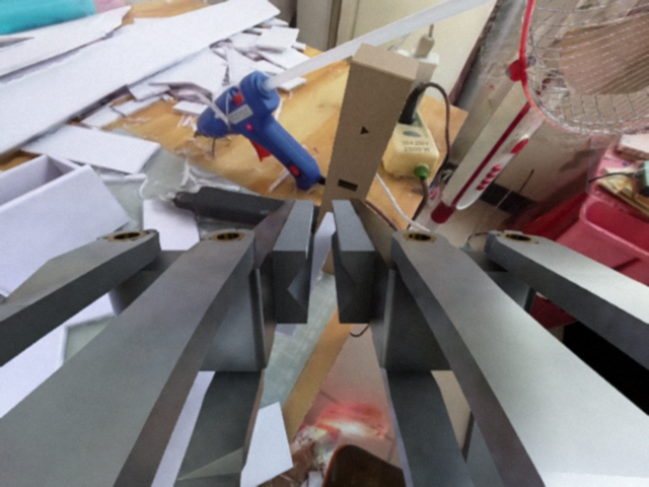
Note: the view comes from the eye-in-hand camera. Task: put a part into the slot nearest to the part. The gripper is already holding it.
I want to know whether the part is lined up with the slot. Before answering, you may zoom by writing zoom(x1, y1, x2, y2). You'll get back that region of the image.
zoom(270, 150, 410, 290)
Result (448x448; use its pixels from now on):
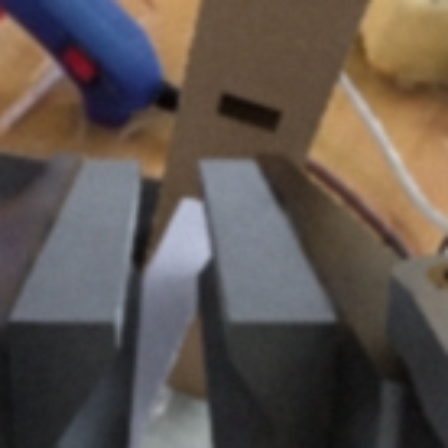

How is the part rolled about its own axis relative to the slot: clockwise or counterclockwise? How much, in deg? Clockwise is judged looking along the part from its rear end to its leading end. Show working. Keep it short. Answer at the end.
Across its leading end, its midline runs from (182, 203) to (234, 215)
Matched to the slot, that would run from (182, 199) to (233, 218)
So it's rolled about 9° counterclockwise
So: counterclockwise, 9°

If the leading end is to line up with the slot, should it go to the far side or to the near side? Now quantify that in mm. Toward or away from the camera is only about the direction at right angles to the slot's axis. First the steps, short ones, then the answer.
Leading end at (208, 209), slot at (248, 112)
Gap along the axis ≈ 19.1 mm
Pushed straight in, it lands at (238, 129)
Its miss has a component of 18.9 px to the far side
Scale that way ≈ 4.44 px/mm
Offset = 18.9 / 4.44 = 4.3 mm
So: near side, 4.3 mm

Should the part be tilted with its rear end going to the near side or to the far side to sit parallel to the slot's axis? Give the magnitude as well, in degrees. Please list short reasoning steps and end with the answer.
If it were straight, the part would be seen about 49° from end-on
It's seen about 42° from end-on
Its rear end leans 49 - 42 = 7° to the near side, so its leading end points to the far side
So: far side, 7°

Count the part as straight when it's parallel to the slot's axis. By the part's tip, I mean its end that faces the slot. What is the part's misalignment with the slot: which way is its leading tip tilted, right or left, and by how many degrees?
Right, 2 degrees

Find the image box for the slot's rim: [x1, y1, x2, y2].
[215, 91, 282, 133]

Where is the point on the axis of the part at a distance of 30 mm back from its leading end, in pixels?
(145, 346)

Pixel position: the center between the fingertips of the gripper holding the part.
(170, 231)

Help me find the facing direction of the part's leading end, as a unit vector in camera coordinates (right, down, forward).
[0.30, -0.68, 0.66]

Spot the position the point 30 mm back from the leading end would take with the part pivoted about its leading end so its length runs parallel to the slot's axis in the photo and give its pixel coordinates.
(148, 364)
